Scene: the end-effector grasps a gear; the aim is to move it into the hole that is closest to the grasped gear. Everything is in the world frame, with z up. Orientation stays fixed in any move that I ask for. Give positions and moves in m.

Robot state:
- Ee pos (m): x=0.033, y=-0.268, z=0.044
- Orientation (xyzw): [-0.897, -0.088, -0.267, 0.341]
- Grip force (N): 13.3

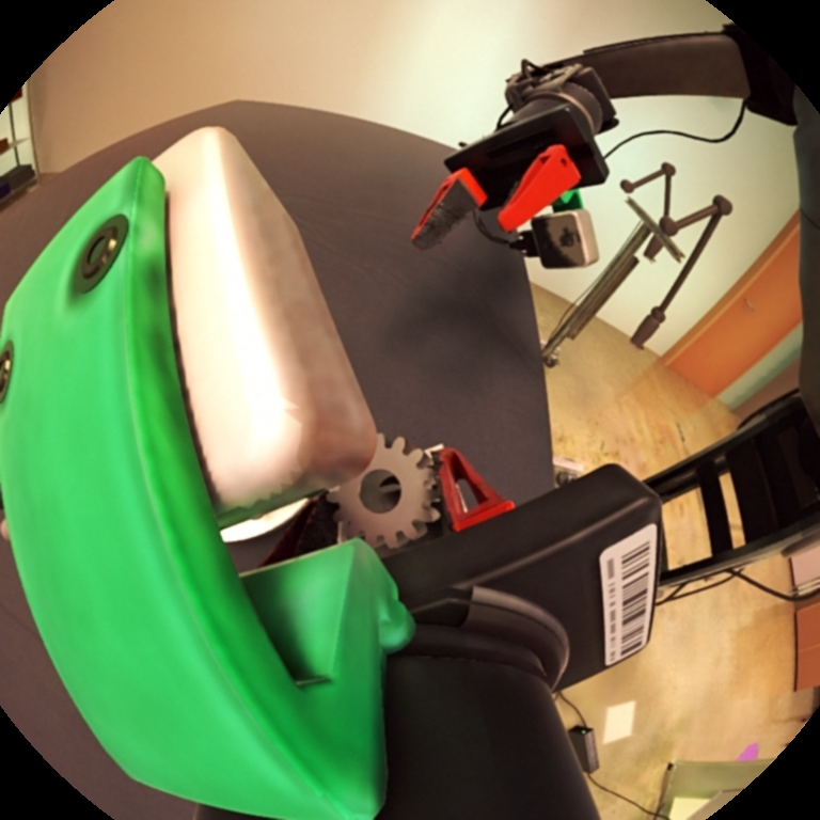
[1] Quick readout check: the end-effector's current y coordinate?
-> -0.268 m
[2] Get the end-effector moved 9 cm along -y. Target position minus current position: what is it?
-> x=0.000, y=-0.090, z=0.000
